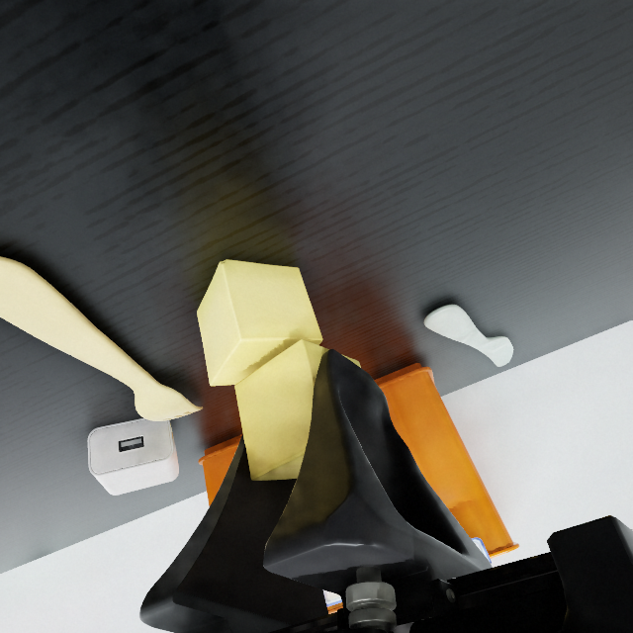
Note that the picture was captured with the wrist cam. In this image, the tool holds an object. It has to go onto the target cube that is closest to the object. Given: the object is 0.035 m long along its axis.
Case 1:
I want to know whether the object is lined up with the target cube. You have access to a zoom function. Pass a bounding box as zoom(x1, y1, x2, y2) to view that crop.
zoom(130, 270, 450, 590)
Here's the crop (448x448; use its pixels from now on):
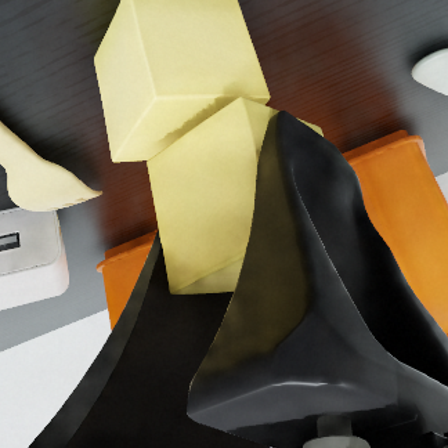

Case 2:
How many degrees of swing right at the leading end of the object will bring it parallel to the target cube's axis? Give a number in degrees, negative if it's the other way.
-2.9

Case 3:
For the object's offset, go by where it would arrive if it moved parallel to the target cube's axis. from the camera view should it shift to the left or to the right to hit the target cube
to the left

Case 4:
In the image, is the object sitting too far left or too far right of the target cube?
Right

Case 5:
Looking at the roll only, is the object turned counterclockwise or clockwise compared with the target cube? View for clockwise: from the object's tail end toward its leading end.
clockwise

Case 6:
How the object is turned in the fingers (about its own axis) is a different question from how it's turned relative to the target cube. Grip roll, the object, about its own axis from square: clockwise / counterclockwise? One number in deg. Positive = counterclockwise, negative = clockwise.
-2.5

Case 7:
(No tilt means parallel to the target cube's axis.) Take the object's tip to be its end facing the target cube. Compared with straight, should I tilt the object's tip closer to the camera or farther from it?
Closer to the camera.

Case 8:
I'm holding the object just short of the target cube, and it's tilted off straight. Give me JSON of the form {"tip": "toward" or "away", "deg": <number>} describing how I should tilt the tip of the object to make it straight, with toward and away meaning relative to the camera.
{"tip": "toward", "deg": 3.6}

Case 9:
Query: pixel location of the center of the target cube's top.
(191, 132)

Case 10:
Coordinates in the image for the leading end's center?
(235, 142)

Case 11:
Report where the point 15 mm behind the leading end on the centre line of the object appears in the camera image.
(248, 194)

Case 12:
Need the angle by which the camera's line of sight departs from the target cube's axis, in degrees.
64.4°

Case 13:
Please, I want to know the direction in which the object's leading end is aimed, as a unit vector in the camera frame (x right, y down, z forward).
[-0.24, -0.80, 0.56]

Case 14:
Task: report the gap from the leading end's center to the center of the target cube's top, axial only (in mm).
6.8 mm

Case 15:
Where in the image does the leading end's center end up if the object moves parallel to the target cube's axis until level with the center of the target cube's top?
(228, 120)

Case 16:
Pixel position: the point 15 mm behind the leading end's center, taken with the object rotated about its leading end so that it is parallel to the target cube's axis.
(251, 195)

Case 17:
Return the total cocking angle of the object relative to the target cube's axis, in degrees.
4.7°
